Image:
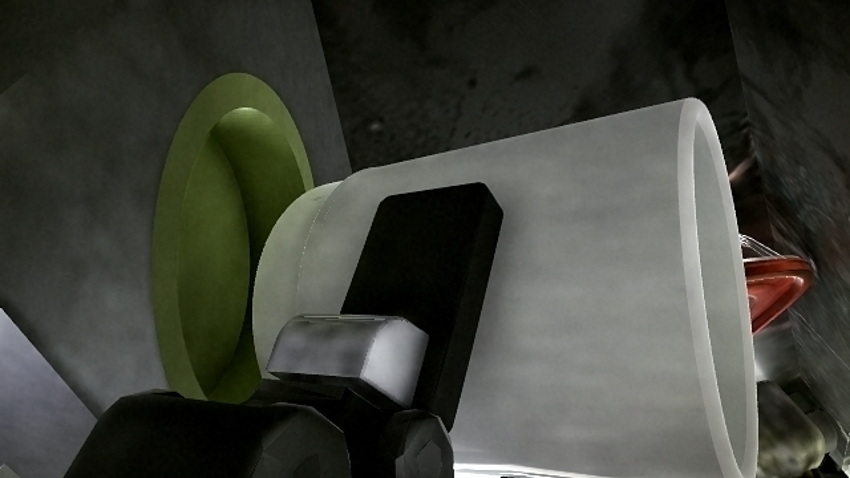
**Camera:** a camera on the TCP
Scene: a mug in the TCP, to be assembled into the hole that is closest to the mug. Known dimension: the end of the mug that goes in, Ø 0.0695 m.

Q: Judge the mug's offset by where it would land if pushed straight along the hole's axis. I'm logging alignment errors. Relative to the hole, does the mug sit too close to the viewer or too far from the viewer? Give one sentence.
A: It sits too far from the viewer.
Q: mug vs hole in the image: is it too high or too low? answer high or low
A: low
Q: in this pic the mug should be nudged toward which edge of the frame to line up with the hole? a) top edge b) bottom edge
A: a
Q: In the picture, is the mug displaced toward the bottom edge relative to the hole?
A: Yes
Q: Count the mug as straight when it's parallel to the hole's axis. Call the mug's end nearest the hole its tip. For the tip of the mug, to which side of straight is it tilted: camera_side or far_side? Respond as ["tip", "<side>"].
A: ["tip", "far_side"]
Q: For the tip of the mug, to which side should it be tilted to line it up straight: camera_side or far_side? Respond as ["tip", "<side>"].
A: ["tip", "camera_side"]
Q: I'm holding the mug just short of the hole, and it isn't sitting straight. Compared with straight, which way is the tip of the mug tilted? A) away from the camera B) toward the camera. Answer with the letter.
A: A
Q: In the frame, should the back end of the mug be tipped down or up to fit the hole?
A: down
